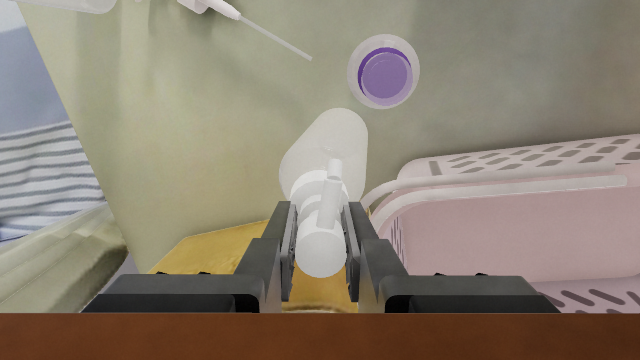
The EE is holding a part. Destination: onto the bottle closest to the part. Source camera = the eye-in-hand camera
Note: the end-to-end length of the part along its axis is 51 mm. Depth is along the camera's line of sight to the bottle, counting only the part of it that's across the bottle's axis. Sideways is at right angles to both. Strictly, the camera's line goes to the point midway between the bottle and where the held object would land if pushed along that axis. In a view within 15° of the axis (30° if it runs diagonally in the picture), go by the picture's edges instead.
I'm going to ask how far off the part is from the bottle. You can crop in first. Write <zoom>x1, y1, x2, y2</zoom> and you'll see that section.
<zoom>210, 110, 400, 300</zoom>
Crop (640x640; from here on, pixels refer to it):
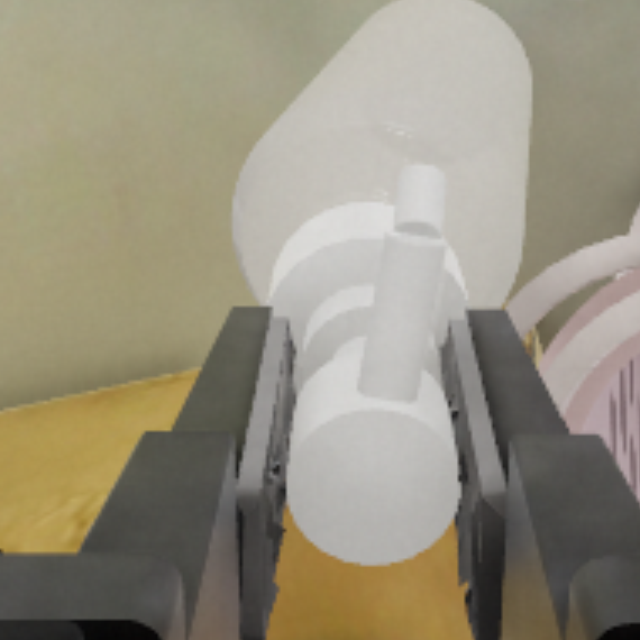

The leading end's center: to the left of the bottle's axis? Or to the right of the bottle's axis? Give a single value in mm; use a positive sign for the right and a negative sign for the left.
2.2

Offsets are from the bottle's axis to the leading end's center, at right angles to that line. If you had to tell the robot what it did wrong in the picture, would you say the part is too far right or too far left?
I'd say it's too far right.

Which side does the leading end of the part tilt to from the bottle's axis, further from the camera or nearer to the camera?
further

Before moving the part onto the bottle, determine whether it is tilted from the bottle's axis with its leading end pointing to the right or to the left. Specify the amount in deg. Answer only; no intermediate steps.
7° left

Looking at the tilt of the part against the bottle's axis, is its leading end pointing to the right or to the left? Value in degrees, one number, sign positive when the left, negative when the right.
7

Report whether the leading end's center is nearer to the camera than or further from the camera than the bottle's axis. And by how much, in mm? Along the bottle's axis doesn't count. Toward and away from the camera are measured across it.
3.5 mm nearer

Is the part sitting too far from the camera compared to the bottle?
No

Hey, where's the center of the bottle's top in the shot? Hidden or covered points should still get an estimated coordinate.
(362, 261)

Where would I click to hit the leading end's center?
(366, 294)

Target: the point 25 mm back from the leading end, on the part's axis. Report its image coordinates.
(371, 365)

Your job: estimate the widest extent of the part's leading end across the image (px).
193

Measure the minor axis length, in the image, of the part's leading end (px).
183

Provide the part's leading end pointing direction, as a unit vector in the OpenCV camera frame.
[-0.02, -0.26, 0.96]

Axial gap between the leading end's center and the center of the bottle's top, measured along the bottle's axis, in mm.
18.2 mm

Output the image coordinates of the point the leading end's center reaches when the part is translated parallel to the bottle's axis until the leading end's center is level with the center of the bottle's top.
(385, 246)

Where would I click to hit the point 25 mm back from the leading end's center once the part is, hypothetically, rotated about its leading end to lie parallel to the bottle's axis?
(334, 379)
